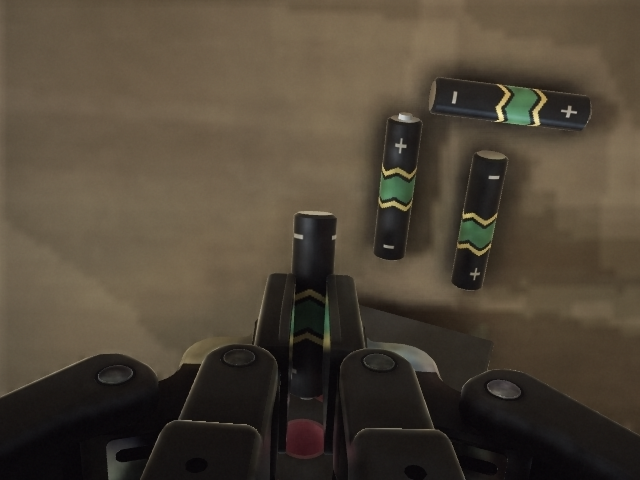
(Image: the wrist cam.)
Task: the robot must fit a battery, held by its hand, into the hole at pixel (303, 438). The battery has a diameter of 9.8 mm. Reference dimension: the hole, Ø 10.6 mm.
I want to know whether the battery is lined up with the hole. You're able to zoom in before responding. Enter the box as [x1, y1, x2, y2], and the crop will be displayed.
[180, 190, 460, 470]
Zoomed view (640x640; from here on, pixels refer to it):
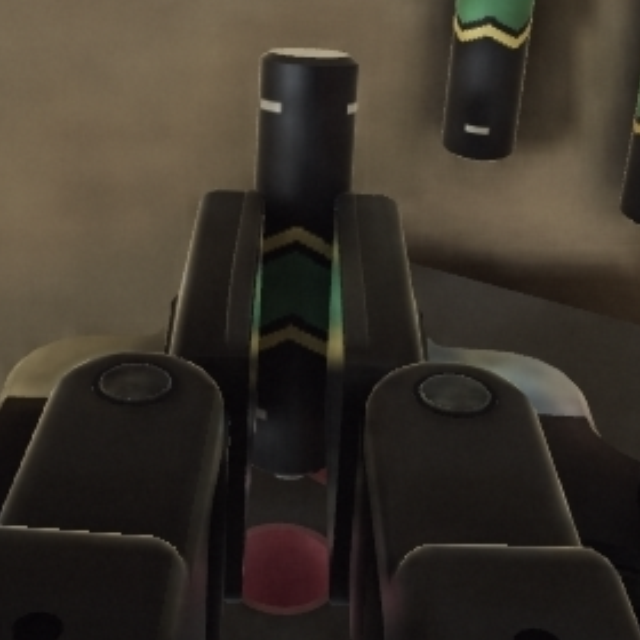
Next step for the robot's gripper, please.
Tilt the battery's rear end 17° towards the camera, pivoting on its leading end. Move the battery 7.2 mm towards the camera. Then push it straight in.
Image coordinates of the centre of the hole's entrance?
(282, 566)
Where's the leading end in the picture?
(288, 472)
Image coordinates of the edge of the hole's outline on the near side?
(279, 607)
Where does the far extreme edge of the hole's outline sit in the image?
(285, 529)
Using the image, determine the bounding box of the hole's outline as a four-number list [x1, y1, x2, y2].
[229, 529, 334, 607]
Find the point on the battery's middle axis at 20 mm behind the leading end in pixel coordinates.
(298, 284)
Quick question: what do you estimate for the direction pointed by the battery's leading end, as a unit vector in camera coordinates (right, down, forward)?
[-0.05, 0.99, 0.15]
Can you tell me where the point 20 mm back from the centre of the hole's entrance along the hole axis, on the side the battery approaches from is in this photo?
(294, 406)
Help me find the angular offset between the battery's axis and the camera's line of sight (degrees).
67
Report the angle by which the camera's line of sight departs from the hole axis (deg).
46
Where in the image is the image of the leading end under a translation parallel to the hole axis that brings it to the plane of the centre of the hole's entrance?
(285, 516)
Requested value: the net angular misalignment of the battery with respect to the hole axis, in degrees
17
